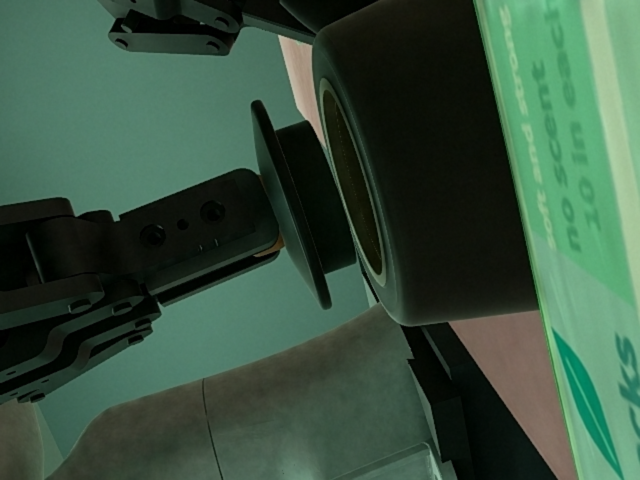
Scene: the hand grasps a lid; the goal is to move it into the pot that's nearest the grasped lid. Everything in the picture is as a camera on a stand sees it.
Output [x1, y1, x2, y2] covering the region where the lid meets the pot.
[180, 0, 550, 370]
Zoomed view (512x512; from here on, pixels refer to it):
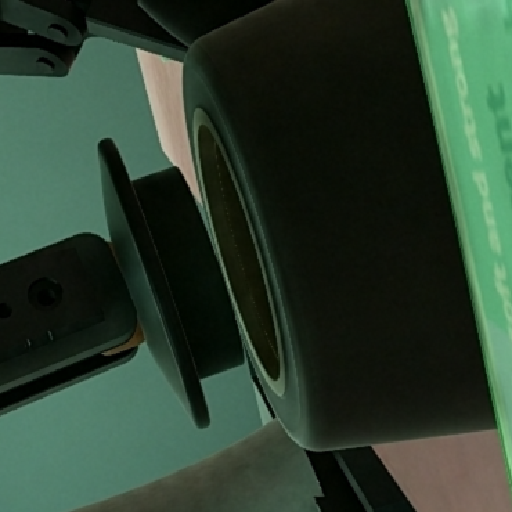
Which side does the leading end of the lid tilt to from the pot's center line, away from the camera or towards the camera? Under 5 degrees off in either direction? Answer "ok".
ok
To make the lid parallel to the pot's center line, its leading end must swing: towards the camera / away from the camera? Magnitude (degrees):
1 degree away
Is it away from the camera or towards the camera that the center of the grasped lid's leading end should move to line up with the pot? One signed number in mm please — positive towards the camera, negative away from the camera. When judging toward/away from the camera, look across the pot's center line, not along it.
-2
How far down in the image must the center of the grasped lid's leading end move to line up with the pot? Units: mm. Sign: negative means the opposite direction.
-1
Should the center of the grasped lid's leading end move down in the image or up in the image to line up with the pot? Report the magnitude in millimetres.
1 mm up
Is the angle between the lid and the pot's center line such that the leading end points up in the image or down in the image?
up
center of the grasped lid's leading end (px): (209, 265)
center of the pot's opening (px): (236, 253)
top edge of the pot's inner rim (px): (199, 124)
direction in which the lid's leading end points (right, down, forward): [0.94, -0.33, 0.05]
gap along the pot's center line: 6 mm
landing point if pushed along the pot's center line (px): (239, 257)
